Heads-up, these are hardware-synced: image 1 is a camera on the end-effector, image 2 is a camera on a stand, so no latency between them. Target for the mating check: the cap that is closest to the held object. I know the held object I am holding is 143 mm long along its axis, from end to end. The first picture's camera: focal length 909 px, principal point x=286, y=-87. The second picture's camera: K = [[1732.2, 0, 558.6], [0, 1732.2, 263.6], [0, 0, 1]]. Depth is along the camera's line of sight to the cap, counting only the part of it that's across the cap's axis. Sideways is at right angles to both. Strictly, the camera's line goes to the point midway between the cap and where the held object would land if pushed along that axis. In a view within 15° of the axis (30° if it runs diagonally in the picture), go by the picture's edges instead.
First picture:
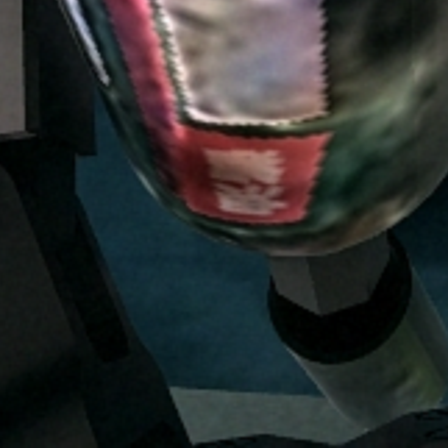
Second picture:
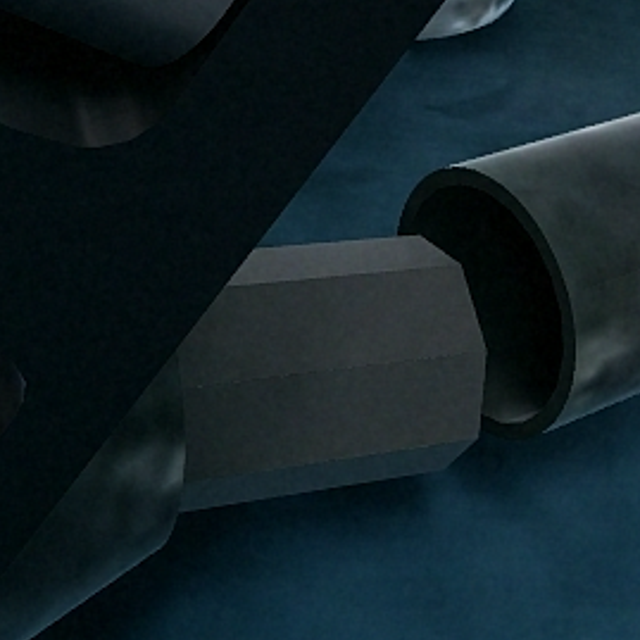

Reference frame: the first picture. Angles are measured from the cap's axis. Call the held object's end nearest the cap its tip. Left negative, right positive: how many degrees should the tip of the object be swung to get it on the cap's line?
10°
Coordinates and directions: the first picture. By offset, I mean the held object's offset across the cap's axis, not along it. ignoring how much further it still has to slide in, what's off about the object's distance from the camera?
it's too far
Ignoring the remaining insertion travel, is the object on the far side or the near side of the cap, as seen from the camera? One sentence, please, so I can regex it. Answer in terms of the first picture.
It is on the far side.
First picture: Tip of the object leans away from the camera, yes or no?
Yes
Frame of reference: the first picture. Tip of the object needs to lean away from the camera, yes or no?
No
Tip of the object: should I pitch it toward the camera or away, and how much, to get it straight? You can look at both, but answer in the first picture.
Toward, 9°
